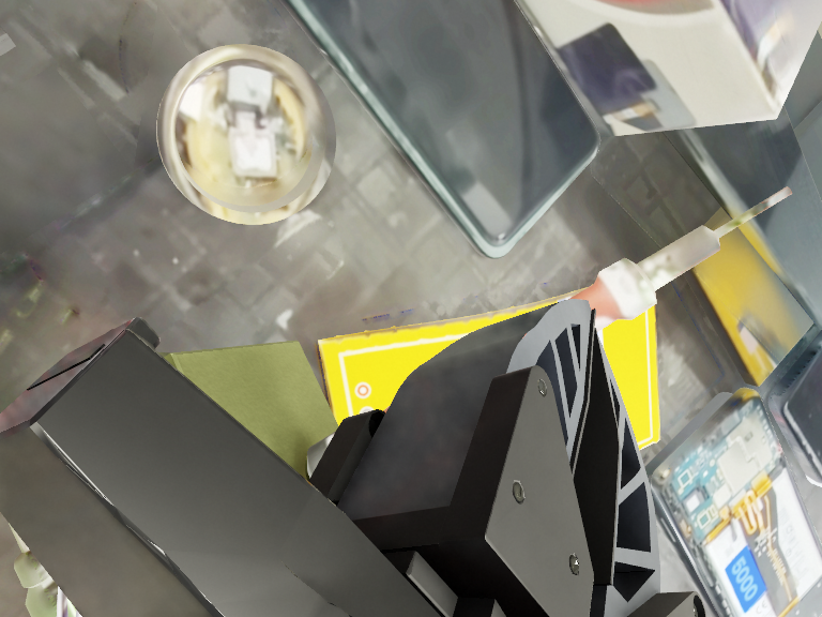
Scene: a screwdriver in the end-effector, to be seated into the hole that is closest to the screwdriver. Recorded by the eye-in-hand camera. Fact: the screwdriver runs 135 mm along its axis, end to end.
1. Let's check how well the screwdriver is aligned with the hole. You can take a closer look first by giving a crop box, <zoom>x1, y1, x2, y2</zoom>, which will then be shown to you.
<zoom>240, 440, 350, 550</zoom>
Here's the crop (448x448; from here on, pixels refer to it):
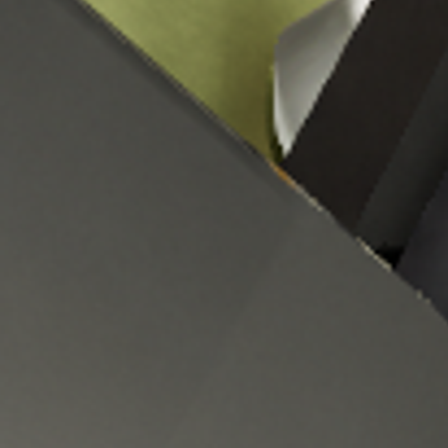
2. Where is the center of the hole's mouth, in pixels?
x=343, y=156
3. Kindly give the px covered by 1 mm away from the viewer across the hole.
8.4
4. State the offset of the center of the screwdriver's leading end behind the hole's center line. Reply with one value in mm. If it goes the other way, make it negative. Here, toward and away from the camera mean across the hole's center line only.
-6.4
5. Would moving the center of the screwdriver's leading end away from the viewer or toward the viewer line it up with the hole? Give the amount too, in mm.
away, 6.4 mm
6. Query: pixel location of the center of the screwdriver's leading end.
x=311, y=150
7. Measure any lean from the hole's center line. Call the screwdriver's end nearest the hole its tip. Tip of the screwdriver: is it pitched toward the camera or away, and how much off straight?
Toward, 10.9°
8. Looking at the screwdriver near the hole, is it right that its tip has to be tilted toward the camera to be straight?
No
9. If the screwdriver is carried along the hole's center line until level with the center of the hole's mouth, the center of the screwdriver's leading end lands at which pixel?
x=286, y=163
